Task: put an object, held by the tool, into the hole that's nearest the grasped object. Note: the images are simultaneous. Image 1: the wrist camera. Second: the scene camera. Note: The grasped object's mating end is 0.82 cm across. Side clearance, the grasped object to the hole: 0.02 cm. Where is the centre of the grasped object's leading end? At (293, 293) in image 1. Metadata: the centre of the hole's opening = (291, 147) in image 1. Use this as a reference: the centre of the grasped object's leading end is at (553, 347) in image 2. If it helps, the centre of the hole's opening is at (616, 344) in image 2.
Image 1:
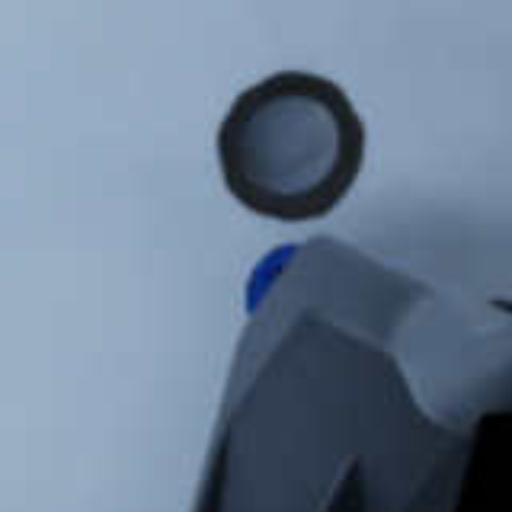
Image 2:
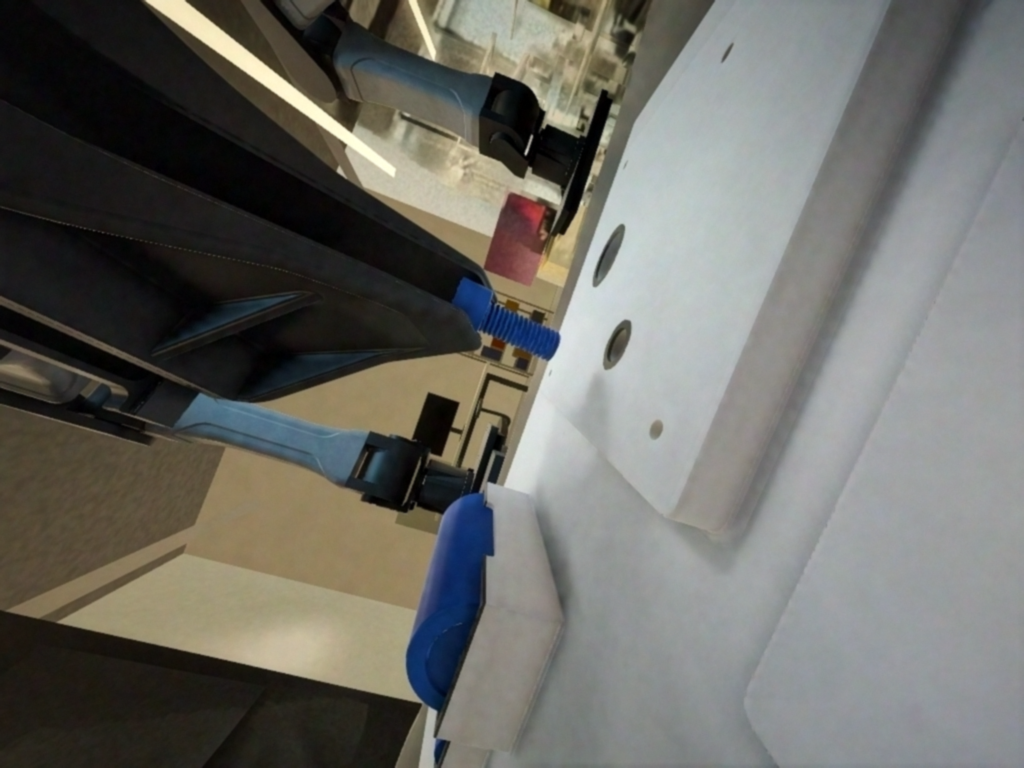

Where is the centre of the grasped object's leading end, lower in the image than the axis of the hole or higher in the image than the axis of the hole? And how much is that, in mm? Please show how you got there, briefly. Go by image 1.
Leading end at (293, 293), hole at (291, 147)
Gap along the axis ≈ 13.0 mm
Pushed straight in, it lands at (260, 246)
Its miss has a component of 97.3 px toward the bottom of the picture
Scale that way ≈ 11.38 px/mm
Offset = 97.3 / 11.38 = 8.6 mm
Final answer: 8.6 mm lower
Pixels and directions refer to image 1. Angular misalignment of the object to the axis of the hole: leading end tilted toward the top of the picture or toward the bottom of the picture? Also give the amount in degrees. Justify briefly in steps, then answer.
Leading end at (293, 293)
10 mm back along its center line: (328, 317)
If it were straight, that would be at (322, 334)
The difference has a component of 15.9 px toward the top of the picture
At about 12.76 px/mm, that's 15.9 / 12.76 = 1.2 mm
Its tail end leans asin(1.2 / 10) = 7° that way, so its leading end points toward the bottom of the picture
Final answer: 7 degrees down
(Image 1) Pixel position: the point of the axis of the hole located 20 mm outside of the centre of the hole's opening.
(348, 211)
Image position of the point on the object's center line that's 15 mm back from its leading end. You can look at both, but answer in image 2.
(502, 324)
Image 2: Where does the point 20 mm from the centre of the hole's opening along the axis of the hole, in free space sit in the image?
(540, 317)
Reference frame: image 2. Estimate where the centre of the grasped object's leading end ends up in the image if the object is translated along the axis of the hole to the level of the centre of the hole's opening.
(598, 363)
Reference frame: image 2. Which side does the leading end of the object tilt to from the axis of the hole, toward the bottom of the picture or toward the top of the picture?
down
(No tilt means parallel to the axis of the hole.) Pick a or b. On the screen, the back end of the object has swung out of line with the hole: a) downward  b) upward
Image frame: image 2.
b
